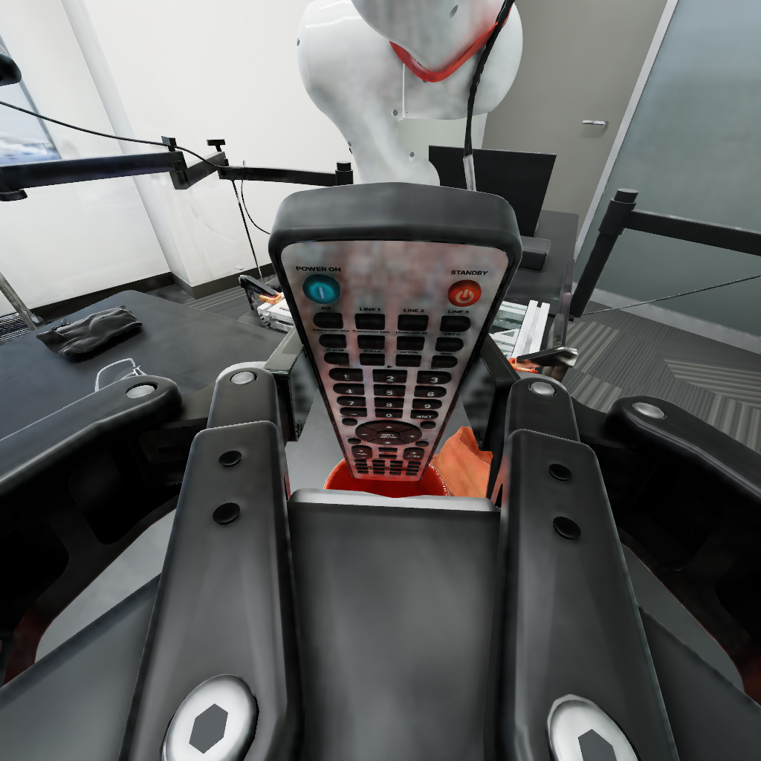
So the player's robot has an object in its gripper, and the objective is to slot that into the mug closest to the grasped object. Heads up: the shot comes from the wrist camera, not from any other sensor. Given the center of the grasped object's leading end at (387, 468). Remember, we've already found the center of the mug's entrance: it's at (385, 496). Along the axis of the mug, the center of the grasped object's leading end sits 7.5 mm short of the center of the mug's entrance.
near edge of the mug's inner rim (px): (382, 559)
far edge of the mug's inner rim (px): (388, 447)
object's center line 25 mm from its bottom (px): (387, 458)
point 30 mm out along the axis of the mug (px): (386, 471)
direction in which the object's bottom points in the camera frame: [0.01, 0.48, 0.88]
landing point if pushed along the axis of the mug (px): (386, 473)
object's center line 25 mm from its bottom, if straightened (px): (388, 446)
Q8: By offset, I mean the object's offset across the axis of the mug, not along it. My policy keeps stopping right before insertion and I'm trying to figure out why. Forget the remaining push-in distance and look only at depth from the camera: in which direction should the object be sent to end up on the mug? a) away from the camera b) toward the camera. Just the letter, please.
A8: b
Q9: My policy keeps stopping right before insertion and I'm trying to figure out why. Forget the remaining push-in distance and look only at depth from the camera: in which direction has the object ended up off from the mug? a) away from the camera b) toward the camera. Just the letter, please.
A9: a
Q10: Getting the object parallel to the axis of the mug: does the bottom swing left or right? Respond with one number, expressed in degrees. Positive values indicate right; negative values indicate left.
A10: 0
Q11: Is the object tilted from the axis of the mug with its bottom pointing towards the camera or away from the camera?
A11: away
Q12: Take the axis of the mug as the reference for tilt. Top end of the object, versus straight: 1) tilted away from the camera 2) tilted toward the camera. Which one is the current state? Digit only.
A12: 2
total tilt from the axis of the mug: 20 degrees
